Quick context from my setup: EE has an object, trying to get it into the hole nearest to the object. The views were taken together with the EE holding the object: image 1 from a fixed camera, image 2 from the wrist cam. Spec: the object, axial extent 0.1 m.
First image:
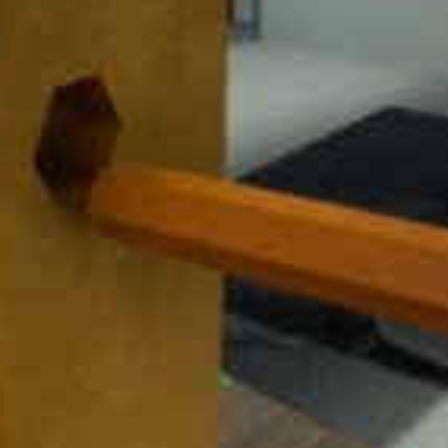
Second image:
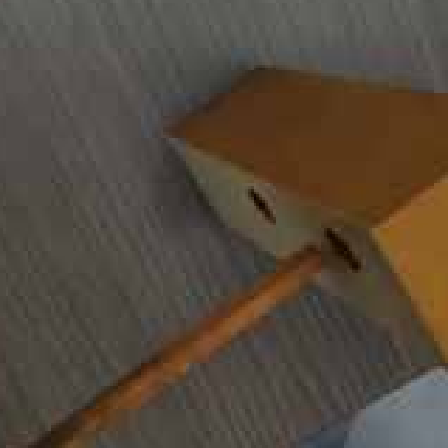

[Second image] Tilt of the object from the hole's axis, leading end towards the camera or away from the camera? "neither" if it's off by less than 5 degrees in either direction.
neither
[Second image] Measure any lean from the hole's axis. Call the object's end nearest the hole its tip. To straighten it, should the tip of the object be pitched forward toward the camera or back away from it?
The tip should be pitched forward toward the camera.
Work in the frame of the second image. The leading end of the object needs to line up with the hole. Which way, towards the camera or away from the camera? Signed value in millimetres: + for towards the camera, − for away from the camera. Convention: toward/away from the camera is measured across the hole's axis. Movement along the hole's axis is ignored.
3.9
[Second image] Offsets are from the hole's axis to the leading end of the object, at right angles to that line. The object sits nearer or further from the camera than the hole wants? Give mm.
Further, 3.9 mm.
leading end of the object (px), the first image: (107, 196)
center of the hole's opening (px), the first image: (79, 142)
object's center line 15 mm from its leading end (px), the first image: (245, 229)
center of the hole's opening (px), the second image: (342, 250)
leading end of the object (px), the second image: (319, 253)
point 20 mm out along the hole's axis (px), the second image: (267, 305)
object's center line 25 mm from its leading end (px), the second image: (228, 321)
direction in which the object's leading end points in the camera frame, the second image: [0.81, -0.58, 0.08]
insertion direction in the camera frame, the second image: [0.81, -0.59, 0.02]
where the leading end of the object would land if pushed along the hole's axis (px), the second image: (332, 244)
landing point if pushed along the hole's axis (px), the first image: (79, 188)
